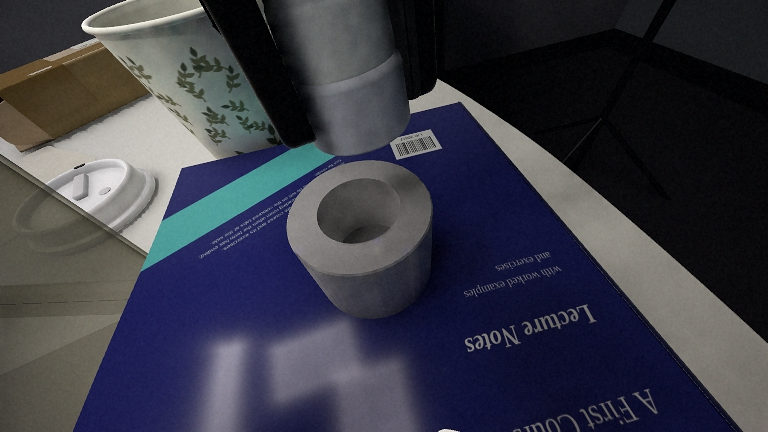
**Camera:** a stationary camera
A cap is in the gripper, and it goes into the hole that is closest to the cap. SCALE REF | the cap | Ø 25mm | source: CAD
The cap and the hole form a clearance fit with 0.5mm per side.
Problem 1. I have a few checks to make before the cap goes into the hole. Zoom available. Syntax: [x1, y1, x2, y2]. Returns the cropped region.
[180, 0, 590, 410]
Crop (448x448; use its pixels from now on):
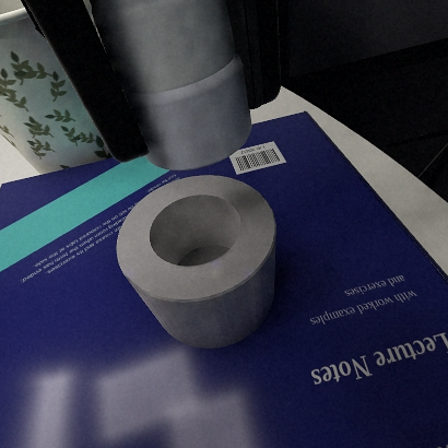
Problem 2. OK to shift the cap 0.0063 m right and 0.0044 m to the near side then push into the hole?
No. That move goes the wrong way. Swing the cap's top 3.7 deg right and 3.3 deg to the near side, pivoting on its leading end. Shift the cap 0.0063 m left and 0.0044 m to the near side. Then guide it straight in.
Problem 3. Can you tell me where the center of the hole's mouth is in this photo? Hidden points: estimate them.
(194, 227)
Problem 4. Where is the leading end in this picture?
(197, 136)
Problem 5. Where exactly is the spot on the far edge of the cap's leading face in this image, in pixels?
(189, 113)
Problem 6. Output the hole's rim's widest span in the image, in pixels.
93 px
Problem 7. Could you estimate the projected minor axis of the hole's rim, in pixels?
69 px
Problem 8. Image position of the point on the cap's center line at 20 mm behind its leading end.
(167, 35)
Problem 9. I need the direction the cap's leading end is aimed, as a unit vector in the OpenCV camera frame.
[0.20, 0.64, 0.74]
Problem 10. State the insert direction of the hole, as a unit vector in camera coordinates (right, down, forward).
[0.12, 0.62, 0.78]
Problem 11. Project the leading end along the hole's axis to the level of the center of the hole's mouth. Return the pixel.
(213, 210)
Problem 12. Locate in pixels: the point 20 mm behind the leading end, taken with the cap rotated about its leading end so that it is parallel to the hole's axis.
(175, 35)
